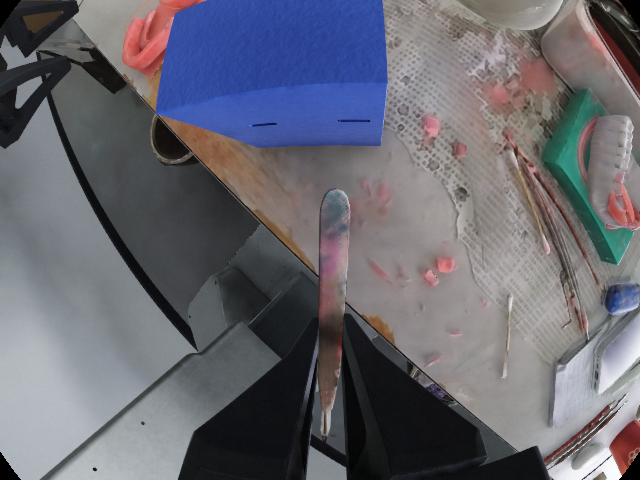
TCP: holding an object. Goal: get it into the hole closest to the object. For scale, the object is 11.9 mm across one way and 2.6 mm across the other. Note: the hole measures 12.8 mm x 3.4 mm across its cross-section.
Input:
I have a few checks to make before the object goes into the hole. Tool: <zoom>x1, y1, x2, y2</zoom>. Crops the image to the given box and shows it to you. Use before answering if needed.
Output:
<zoom>220, 80, 430, 290</zoom>
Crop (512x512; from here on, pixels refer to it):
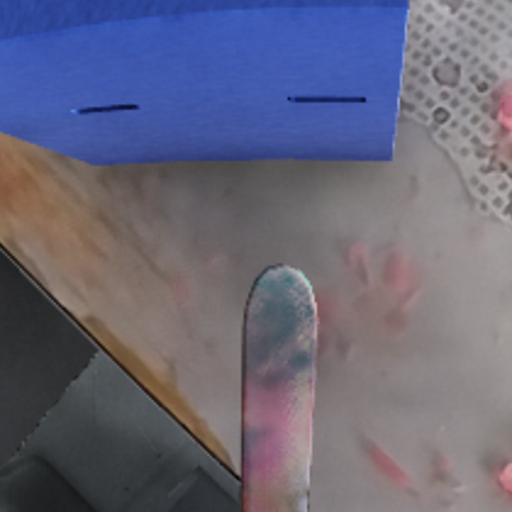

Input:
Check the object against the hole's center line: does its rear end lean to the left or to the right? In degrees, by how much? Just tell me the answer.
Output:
0°

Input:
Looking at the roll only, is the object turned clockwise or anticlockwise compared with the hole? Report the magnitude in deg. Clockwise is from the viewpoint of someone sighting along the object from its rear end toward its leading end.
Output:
7° clockwise

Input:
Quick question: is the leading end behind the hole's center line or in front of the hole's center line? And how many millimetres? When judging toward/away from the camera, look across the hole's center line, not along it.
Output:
1.7 mm in front

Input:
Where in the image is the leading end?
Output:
[282, 263]

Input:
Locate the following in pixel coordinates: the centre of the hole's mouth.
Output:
[327, 99]

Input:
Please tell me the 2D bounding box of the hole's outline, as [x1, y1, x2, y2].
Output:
[286, 96, 366, 102]

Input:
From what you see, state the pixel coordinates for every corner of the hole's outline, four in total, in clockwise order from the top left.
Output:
[286, 96], [366, 97], [366, 102], [289, 102]

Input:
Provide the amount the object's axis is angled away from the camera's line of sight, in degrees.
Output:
87

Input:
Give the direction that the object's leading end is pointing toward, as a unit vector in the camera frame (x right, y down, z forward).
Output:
[0.03, -0.99, -0.14]

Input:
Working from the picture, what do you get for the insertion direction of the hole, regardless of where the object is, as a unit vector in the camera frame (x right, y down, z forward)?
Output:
[0.02, -0.98, -0.17]

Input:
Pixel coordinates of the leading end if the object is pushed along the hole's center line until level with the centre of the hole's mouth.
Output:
[286, 95]
